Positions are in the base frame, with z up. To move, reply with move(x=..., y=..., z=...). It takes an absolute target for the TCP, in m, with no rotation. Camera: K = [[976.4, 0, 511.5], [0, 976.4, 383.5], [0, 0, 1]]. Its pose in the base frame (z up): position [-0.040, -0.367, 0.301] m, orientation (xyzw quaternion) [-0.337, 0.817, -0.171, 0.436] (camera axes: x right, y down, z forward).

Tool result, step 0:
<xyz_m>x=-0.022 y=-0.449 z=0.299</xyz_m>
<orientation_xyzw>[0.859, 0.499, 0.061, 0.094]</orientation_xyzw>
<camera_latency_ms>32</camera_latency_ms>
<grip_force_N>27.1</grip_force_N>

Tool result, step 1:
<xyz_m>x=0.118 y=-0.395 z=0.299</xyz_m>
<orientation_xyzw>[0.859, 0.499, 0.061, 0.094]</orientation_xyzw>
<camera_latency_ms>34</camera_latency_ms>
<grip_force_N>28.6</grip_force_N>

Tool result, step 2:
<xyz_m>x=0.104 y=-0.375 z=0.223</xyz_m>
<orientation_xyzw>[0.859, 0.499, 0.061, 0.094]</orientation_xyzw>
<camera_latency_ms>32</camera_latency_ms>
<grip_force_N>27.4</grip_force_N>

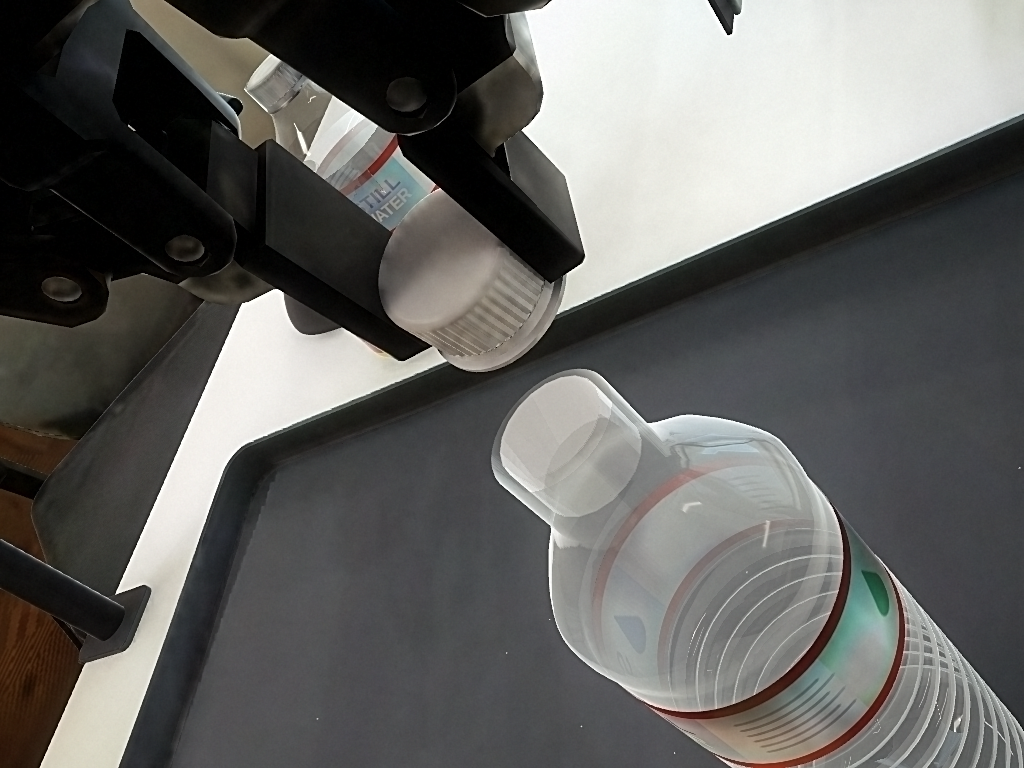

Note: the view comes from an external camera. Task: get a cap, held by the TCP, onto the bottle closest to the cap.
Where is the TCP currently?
x=0.104 y=-0.375 z=0.223
